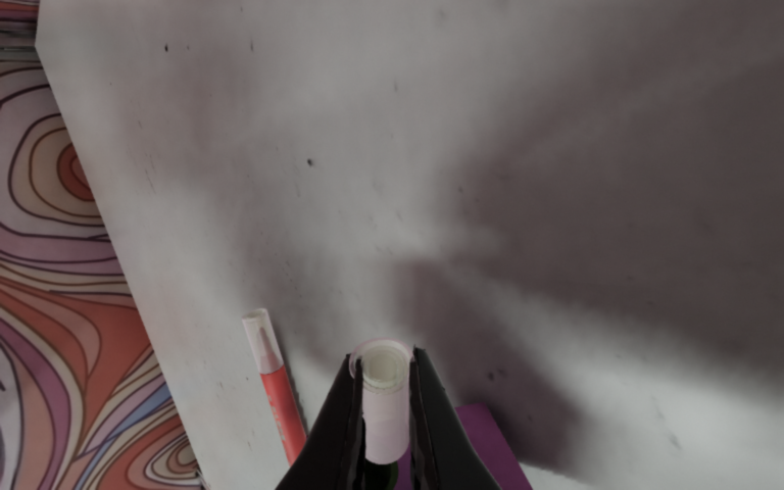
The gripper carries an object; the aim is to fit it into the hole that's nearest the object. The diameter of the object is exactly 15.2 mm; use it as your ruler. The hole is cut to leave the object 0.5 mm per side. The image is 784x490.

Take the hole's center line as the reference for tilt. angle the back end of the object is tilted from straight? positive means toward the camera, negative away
+14°
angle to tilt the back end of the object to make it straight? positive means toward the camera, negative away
-14°
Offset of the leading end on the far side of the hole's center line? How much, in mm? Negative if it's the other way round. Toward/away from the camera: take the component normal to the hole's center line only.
4.4
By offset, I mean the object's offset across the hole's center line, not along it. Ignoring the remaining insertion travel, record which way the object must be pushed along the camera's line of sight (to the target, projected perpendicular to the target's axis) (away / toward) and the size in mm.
Toward, 4.4 mm
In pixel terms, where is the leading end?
(383, 436)
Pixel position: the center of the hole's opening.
(362, 470)
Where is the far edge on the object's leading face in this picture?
(381, 410)
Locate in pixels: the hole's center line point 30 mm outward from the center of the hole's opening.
(359, 392)
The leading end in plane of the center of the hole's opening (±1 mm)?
No
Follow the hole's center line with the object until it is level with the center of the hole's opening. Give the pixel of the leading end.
(383, 455)
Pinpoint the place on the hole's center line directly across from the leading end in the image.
(361, 451)
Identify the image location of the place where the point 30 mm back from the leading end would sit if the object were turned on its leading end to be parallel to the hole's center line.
(382, 354)
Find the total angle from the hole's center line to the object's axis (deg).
14°
